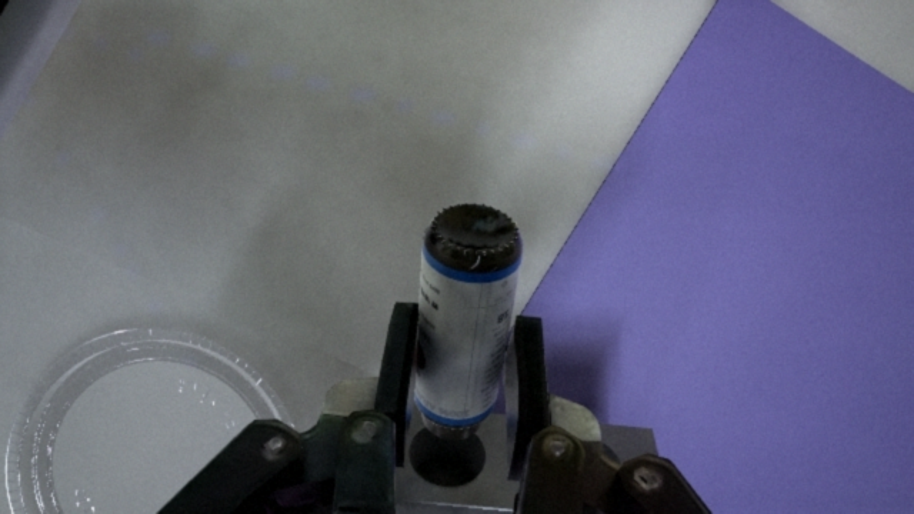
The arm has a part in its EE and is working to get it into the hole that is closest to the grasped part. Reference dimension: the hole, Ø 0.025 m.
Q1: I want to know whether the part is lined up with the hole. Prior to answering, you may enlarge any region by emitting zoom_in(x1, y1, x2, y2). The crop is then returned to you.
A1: zoom_in(190, 24, 680, 514)
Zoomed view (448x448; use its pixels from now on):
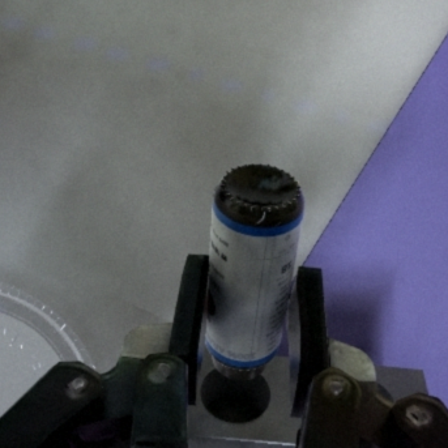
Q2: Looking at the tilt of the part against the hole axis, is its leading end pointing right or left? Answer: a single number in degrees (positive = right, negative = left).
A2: 0
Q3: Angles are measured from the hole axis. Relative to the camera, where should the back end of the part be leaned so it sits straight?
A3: Away from the camera
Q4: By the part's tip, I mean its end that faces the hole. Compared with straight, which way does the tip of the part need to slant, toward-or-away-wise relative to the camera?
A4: Toward the camera
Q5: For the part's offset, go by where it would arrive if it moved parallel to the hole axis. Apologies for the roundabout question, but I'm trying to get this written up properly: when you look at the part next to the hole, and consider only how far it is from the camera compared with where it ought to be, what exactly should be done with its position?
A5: Move it farther from the camera
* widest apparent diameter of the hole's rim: 70 px
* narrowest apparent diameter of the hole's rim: 58 px
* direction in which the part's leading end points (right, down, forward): [-0.08, 0.78, 0.63]
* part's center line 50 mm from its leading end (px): (253, 243)
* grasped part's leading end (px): (240, 357)
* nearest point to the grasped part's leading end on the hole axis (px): (241, 348)
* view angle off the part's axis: 38°
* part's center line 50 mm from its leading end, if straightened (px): (255, 240)
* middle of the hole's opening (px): (235, 392)
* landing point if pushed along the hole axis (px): (234, 401)
